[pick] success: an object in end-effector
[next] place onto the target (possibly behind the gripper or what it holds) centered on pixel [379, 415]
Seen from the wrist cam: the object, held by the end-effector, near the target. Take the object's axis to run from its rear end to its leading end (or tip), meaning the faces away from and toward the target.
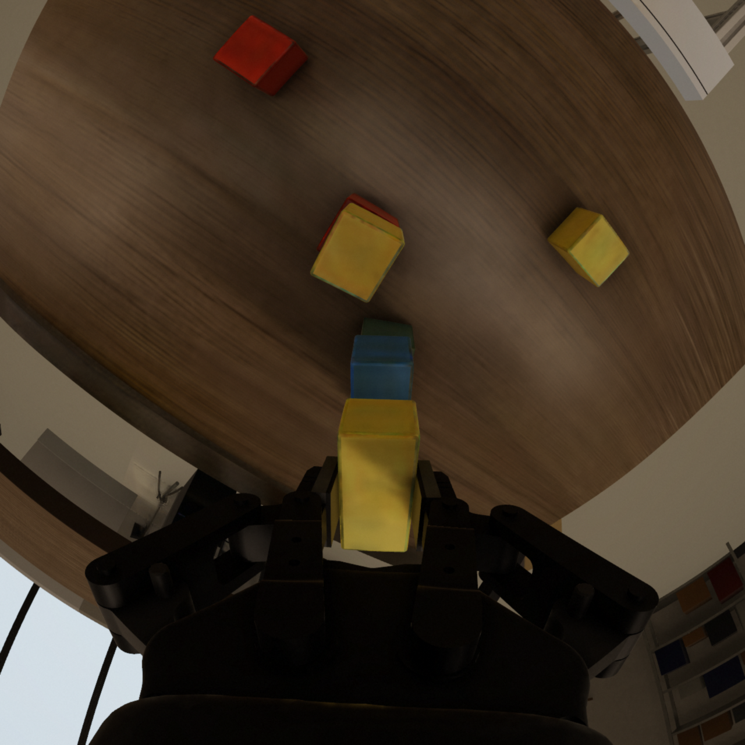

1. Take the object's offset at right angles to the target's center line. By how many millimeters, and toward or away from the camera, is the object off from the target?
4 mm away from the camera.
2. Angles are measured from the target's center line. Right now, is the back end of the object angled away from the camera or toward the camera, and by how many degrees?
Toward the camera, 10.8 degrees
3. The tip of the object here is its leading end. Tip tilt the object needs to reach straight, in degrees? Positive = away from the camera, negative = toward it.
-10.8°
